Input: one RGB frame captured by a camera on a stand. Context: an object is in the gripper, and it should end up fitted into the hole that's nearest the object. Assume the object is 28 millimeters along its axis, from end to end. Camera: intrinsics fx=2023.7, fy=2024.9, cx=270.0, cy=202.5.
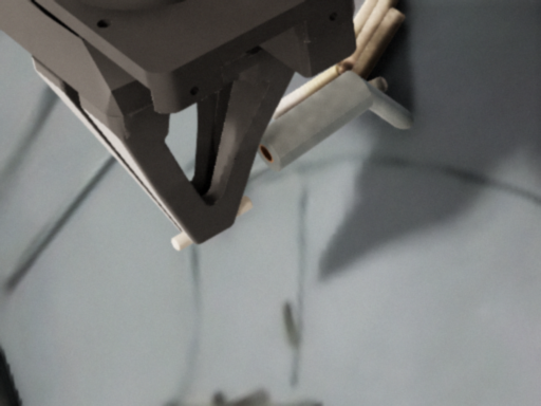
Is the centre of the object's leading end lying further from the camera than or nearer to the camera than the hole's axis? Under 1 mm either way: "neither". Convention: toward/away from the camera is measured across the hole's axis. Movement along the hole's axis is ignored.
further
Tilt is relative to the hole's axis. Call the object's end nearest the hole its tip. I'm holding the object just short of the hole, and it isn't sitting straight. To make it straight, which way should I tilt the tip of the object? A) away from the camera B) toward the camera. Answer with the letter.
B
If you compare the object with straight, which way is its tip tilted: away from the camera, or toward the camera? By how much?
Away from the camera, 4 degrees
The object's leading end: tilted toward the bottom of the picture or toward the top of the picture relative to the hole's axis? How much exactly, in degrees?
4° down
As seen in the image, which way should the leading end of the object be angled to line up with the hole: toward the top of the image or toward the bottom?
top
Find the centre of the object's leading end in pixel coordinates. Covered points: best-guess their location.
[249, 201]
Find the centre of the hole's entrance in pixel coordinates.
[266, 153]
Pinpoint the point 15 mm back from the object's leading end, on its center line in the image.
[209, 224]
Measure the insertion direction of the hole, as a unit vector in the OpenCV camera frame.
[0.78, -0.55, 0.30]
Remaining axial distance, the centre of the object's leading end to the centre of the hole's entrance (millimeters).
12.6 mm
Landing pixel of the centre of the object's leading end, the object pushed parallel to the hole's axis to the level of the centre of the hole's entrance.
[280, 179]
